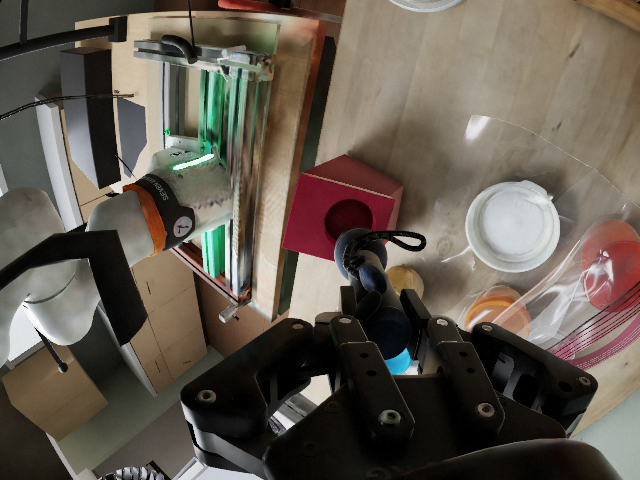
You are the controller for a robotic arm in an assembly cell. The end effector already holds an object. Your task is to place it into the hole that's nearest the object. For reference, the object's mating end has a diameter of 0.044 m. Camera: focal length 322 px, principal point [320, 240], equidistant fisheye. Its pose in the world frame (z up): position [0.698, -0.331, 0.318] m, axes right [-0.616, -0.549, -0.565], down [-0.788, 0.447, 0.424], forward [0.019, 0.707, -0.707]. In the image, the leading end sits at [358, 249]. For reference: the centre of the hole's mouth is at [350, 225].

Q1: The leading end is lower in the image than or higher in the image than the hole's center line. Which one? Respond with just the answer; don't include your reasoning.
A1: Lower
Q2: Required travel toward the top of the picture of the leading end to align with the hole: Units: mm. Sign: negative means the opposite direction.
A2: 19.1
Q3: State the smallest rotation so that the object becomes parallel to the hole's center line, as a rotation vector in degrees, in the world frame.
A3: [0, 0, 0]
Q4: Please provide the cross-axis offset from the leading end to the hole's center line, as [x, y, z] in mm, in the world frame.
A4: [19.2, -7.4, -0.6]
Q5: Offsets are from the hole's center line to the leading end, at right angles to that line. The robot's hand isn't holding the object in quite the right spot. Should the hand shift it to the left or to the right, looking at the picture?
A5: It should shift it to the left.
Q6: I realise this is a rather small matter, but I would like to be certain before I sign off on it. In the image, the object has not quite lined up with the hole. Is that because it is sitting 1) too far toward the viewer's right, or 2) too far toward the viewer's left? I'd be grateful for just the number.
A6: 1
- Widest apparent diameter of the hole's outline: 53 px
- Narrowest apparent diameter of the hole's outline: 52 px
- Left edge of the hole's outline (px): [323, 225]
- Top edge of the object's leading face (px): [359, 225]
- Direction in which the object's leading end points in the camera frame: [0.03, -0.23, 0.97]
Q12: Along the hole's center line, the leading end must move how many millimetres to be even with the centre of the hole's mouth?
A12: Hard to tell from nearly end-on: about 0 to 16 mm. A side view would settle it.
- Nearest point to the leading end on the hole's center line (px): [351, 228]
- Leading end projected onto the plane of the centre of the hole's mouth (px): [357, 245]
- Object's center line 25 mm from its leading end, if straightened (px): [361, 257]
